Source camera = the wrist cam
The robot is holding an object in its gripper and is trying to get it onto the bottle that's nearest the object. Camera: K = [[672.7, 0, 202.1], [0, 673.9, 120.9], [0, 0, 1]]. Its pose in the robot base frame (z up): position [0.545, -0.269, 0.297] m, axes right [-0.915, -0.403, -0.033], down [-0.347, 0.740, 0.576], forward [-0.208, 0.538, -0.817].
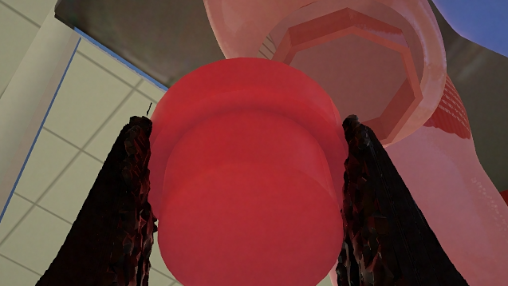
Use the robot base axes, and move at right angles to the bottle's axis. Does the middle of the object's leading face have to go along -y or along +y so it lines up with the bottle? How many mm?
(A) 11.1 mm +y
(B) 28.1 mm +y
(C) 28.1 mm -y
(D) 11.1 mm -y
D
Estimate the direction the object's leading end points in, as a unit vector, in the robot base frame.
[-0.04, 0.11, -0.99]
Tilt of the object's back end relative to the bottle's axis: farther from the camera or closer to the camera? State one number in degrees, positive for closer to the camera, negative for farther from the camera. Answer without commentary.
6
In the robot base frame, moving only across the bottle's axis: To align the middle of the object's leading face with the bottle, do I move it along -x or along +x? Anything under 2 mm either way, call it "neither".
-x
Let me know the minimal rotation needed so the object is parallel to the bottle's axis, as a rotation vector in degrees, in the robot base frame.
[-6, -2, 0]
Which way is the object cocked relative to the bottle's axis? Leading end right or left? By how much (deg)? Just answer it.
2° left
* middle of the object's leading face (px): (244, 148)
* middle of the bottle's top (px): (343, 96)
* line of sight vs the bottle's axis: 34°
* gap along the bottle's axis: 12.5 mm
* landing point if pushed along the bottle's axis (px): (243, 110)
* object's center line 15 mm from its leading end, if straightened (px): (246, 204)
